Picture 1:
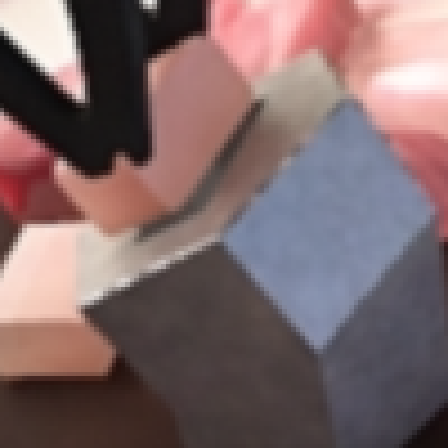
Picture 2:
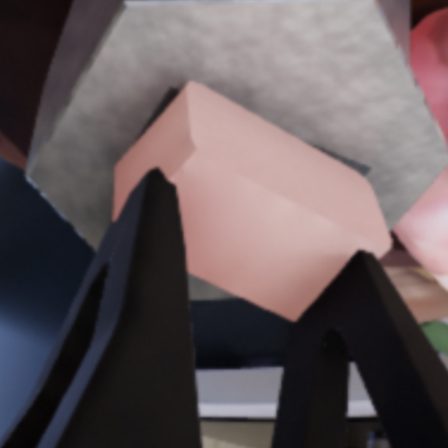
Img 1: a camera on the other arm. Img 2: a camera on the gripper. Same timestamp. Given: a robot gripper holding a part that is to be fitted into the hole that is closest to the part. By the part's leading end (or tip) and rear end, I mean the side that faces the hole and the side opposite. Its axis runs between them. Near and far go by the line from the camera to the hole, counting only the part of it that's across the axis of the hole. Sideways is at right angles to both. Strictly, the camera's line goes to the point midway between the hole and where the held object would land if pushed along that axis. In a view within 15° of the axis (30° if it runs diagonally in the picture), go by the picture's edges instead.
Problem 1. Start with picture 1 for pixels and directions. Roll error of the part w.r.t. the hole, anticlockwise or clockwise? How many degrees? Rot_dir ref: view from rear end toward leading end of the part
clockwise, 8°
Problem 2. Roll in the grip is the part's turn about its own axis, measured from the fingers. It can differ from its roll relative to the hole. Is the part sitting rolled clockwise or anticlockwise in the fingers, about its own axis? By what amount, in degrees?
clockwise, 10°
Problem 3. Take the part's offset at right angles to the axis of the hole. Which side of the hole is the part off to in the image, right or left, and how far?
Left, 3 mm
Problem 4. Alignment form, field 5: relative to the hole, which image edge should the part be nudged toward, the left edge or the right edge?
Right edge
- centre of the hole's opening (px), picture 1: [200, 168]
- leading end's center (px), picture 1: [183, 168]
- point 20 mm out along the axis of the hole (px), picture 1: [138, 94]
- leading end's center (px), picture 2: [245, 168]
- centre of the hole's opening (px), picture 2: [245, 172]
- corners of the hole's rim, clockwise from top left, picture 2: [174, 79], [372, 168], [305, 247], [113, 173]
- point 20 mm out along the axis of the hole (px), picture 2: [259, 253]
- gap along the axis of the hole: 2 mm
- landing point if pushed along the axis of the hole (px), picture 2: [244, 161]
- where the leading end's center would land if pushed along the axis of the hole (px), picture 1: [190, 176]
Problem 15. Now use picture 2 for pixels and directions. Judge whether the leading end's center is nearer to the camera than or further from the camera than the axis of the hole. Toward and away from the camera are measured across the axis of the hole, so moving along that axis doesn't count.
nearer
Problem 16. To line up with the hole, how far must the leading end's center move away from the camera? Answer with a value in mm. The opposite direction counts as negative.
3
